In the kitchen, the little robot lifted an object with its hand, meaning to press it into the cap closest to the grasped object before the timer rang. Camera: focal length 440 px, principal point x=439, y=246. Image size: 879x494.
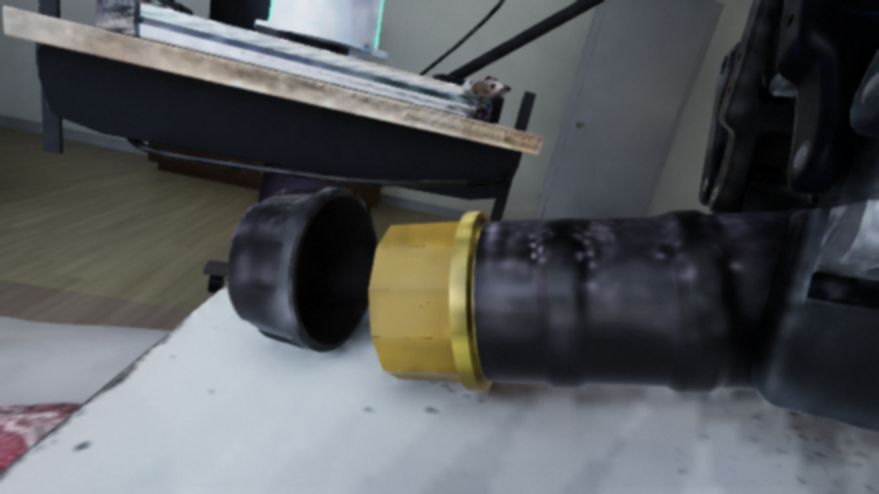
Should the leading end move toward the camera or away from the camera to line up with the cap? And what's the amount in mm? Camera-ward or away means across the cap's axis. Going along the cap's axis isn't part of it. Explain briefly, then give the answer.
Leading end at x=402, y=299, cap at x=341, y=270
Gap along the axis ≈ 22.1 mm
Pushed straight in, it lands at x=338, y=290
Its miss has a component of 0.7 px toward the camera
Scale that way ≈ 1.6 px/mm
Offset = 0.7 / 1.6 = 0.4 mm
Answer: 0.4 mm away
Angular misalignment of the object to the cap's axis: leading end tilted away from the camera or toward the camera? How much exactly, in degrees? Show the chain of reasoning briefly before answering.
If it were straight, the object would be seen about 68° from end-on
It's seen about 68° from end-on
Its back end leans 68 - 68 = 0°
Answer: 0°
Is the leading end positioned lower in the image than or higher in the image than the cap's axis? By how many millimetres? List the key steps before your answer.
Leading end at x=402, y=299, cap at x=341, y=270
Gap along the axis ≈ 22.1 mm
Pushed straight in, it lands at x=338, y=290
Its miss has a component of 20.3 px down in the image
Scale that way ≈ 3.16 px/mm
Offset = 20.3 / 3.16 = 6.4 mm
Answer: 6.4 mm lower
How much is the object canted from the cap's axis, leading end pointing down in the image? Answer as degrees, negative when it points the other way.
7
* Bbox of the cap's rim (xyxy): [296, 196, 375, 344]
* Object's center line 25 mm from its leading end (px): x=483, y=299
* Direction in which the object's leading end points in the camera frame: [-0.96, 0.03, 0.29]
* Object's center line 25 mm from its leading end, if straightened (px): x=483, y=310
